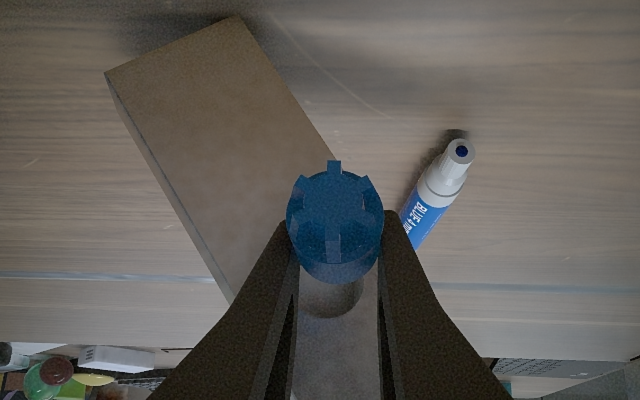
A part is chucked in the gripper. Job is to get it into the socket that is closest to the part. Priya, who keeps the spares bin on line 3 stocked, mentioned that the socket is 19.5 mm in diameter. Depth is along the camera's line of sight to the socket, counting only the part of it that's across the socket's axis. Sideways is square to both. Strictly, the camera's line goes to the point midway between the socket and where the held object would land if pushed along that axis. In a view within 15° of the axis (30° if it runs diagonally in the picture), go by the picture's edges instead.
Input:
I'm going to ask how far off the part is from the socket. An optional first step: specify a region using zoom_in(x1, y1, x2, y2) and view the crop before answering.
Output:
zoom_in(190, 150, 430, 390)
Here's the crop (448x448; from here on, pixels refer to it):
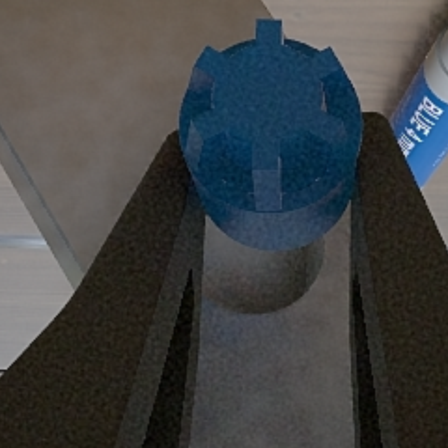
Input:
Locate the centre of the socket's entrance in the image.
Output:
(251, 241)
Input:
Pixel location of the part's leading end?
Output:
(275, 174)
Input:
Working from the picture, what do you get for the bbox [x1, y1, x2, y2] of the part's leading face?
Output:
[196, 99, 354, 252]
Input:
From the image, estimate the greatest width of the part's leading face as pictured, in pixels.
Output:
158
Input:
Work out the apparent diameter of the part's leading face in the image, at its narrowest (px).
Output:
152
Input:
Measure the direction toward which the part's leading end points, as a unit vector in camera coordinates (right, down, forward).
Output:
[0.05, 0.32, 0.95]
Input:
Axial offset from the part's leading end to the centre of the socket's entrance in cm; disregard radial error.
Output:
2.76 cm
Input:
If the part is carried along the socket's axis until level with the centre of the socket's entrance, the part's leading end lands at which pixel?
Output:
(250, 239)
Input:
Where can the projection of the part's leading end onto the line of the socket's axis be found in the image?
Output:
(277, 176)
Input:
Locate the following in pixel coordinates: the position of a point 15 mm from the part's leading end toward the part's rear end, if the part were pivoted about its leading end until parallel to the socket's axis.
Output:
(293, 128)
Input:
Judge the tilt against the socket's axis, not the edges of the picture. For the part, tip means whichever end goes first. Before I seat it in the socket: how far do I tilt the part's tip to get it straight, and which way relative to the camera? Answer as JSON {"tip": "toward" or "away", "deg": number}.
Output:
{"tip": "toward", "deg": 6}
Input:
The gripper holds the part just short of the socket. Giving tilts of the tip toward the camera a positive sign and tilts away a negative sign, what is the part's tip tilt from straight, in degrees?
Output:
-6°
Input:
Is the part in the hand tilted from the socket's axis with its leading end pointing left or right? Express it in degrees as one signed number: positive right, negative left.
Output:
+7
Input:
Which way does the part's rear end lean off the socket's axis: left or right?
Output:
Left
